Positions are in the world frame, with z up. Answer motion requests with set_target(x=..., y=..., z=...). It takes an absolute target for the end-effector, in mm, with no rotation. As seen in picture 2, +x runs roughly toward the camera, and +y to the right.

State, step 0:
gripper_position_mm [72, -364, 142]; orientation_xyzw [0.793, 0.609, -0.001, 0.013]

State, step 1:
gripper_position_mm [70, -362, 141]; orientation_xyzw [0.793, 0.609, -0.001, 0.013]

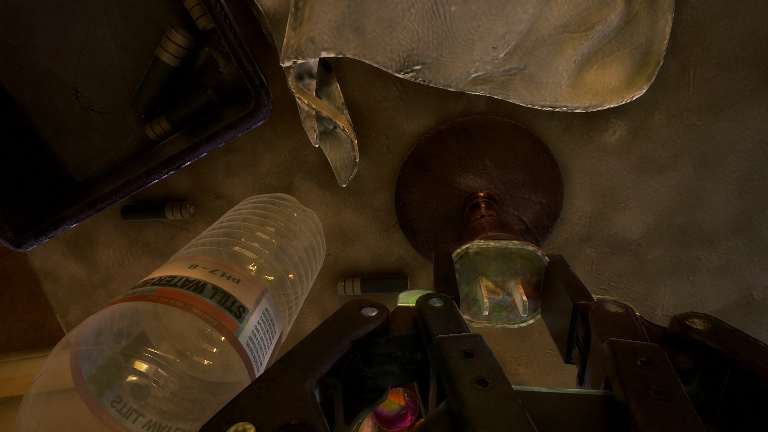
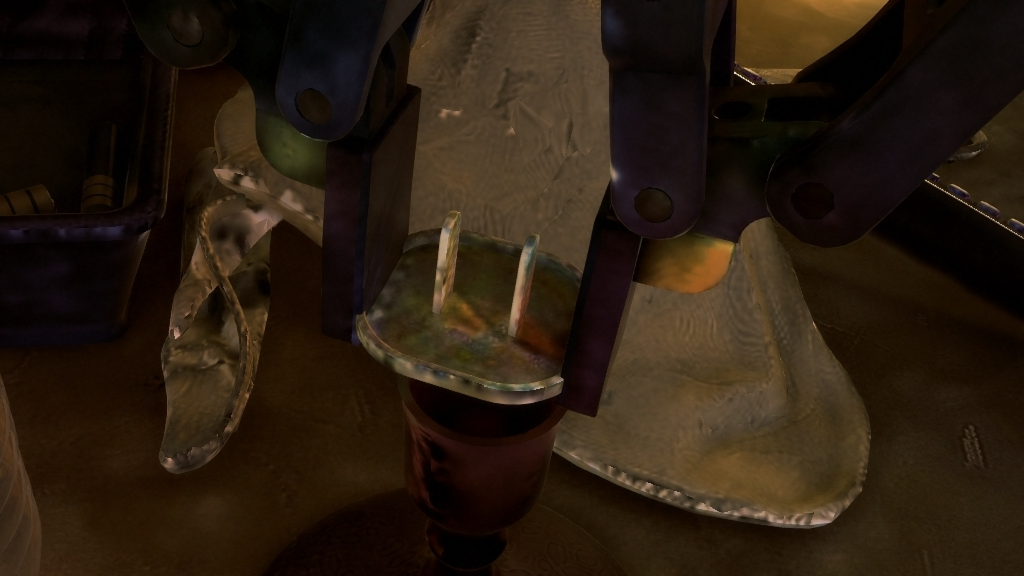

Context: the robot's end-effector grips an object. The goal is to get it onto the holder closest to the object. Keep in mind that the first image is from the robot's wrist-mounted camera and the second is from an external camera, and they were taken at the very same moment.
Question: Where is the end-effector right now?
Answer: [70, -362, 141]

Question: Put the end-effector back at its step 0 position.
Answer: set_target(x=72, y=-364, z=142)

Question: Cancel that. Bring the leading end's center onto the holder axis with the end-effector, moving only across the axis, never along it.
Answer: set_target(x=71, y=-360, z=141)
